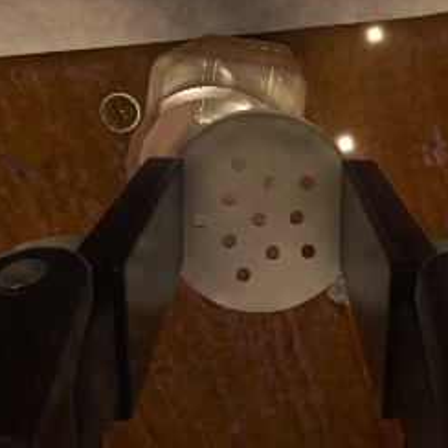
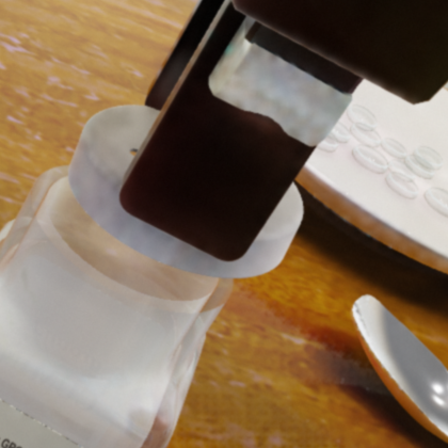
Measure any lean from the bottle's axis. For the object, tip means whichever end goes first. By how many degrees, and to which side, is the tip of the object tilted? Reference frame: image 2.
7° to the right
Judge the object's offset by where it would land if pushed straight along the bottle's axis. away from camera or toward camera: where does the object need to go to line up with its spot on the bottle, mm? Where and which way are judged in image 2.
toward camera, 12 mm
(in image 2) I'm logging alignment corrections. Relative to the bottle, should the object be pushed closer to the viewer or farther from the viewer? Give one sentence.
It should be pushed closer to the viewer.
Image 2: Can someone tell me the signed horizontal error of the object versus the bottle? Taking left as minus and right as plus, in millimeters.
+4 mm
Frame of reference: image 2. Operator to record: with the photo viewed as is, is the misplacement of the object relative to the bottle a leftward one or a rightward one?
Rightward
